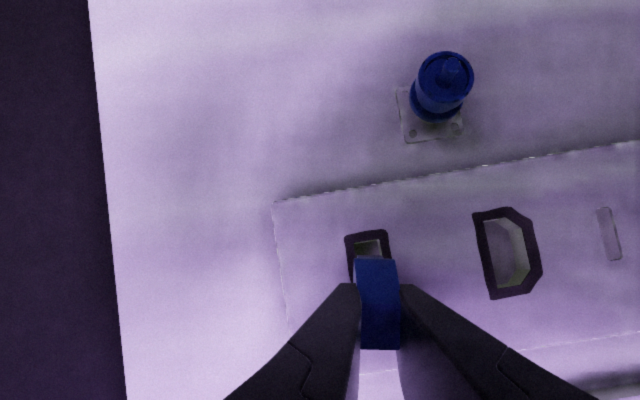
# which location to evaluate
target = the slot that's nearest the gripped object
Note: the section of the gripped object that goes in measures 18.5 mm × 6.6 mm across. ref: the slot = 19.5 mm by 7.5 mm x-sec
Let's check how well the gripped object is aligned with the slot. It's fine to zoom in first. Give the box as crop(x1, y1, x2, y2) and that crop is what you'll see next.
crop(260, 200, 460, 400)
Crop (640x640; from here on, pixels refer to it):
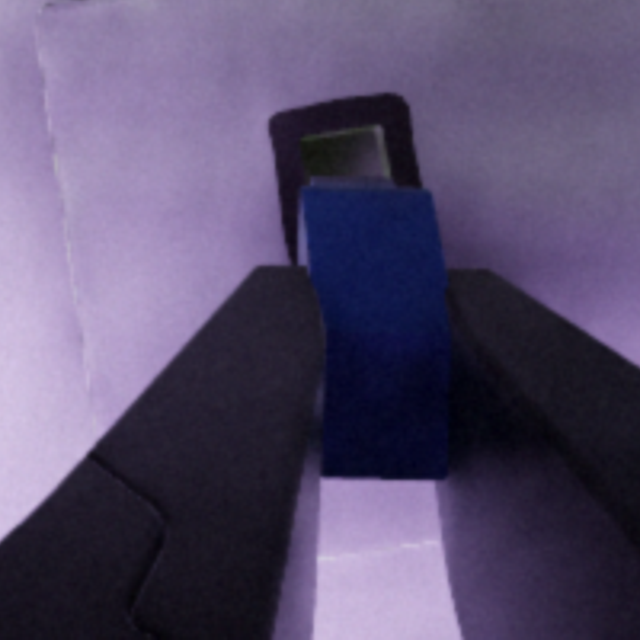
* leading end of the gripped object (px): (349,289)
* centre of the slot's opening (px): (359,242)
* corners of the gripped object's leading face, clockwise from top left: (311,176), (393,177), (386,400), (305,398)
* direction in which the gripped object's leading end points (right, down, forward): [0.01, -0.10, 0.99]
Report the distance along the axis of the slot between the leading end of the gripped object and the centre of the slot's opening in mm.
Can't tell exactly from nearly end-on: probably 3 to 17 mm. A side view would help.
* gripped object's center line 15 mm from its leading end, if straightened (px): (357,300)
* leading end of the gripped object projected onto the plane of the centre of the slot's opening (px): (346,285)
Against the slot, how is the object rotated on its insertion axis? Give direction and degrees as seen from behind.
Clockwise 11°
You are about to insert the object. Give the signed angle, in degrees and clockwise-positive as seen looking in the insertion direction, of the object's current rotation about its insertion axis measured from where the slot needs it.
+11°
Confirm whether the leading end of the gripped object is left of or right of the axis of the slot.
left
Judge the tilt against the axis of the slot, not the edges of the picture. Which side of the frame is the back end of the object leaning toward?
Right
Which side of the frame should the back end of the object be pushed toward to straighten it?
Left
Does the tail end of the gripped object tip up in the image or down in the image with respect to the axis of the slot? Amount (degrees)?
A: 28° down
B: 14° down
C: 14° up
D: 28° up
B
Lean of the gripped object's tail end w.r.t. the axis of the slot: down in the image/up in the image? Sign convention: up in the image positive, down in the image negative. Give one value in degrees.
-14
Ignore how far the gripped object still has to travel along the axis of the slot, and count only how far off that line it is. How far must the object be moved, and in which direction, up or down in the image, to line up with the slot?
3.6 mm up
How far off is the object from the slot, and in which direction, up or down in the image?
3.6 mm down
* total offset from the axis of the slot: 3.8 mm
